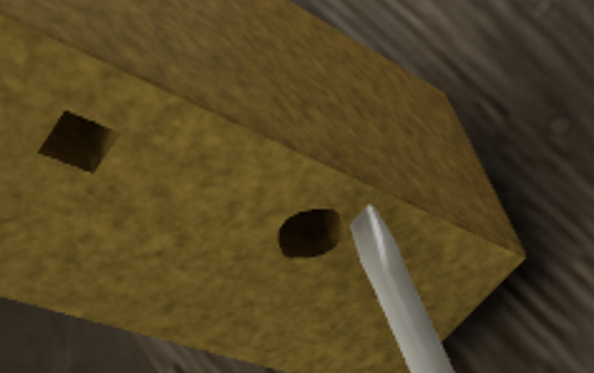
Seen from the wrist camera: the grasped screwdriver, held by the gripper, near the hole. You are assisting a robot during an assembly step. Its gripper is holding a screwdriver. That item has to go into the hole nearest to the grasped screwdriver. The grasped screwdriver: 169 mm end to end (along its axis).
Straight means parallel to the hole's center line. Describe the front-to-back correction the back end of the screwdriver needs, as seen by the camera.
Leaning away from the camera
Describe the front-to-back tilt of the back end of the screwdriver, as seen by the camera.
Leaning toward the camera
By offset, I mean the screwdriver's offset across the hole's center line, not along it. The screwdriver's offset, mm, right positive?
7.5 mm
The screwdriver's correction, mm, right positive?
-7.5 mm
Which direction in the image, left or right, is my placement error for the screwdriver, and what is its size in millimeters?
Right, 7.5 mm
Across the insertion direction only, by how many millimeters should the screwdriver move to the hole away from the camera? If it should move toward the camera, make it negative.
+4.2 mm
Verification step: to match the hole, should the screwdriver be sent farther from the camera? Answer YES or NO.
YES
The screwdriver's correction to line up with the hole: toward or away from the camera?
Away
